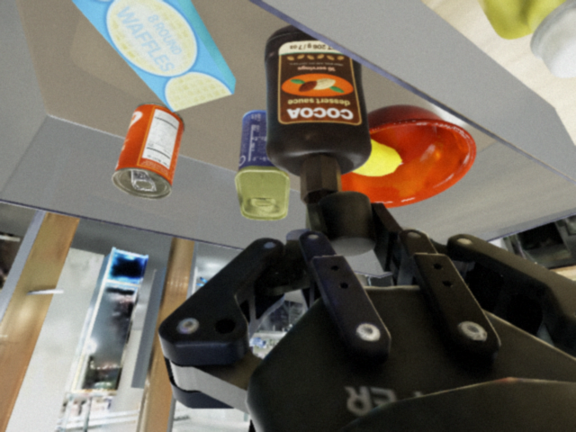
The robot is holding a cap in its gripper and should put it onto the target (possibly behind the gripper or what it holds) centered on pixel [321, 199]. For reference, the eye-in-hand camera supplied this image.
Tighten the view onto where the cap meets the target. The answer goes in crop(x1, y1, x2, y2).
crop(290, 110, 430, 250)
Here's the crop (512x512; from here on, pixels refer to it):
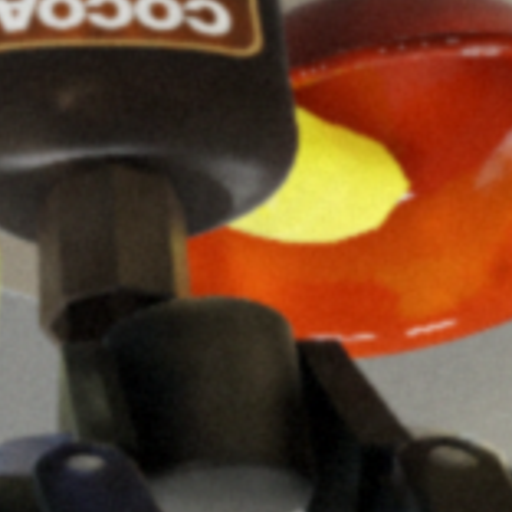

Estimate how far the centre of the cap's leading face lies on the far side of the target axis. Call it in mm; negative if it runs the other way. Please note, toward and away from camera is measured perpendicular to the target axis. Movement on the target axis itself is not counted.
-5

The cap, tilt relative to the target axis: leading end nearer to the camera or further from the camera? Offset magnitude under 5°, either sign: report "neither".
neither

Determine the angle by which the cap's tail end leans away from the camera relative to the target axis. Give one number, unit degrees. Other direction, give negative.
0

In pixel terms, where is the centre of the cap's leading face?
[193, 346]

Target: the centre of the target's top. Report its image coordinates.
[116, 326]

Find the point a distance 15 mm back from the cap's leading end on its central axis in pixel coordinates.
[203, 433]

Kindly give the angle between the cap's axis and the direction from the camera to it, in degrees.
61°

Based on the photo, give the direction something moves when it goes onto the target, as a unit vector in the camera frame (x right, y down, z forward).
[0.00, -0.89, 0.46]

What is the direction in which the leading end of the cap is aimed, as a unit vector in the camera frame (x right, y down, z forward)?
[-0.01, -0.89, 0.46]

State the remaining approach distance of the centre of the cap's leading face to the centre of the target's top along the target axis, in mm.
8 mm

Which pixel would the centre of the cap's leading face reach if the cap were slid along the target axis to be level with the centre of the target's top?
[189, 303]

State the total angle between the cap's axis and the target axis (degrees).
1°
